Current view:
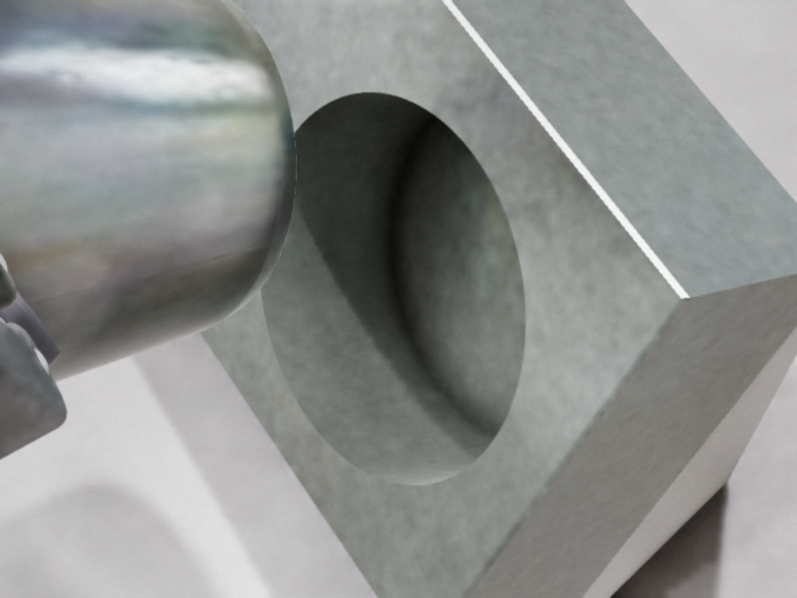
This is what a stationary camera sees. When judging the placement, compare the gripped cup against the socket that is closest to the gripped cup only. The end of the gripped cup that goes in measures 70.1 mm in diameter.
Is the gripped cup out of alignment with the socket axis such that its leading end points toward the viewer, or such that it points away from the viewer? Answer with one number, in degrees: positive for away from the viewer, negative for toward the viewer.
+3
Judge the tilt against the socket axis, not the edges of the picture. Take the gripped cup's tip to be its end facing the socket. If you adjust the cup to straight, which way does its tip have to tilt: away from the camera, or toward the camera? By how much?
Toward the camera, 3 degrees
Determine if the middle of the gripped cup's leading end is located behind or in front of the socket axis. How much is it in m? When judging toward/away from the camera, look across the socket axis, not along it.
0.0105 m in front
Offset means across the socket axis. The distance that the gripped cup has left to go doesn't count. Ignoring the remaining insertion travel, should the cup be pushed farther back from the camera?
Yes.
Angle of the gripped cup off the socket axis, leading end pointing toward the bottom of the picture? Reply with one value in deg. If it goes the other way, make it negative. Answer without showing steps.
+1
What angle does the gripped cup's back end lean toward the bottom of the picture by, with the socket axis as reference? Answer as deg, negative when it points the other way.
-1
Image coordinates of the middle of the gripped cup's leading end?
(180, 151)
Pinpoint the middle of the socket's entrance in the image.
(383, 290)
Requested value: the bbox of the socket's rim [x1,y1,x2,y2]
[258, 92, 524, 484]
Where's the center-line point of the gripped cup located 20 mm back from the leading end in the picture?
(85, 160)
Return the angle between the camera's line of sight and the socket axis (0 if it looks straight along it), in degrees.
49
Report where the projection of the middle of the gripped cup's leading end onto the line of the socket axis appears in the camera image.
(173, 331)
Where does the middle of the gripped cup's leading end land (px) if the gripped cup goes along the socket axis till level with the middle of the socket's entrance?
(394, 122)
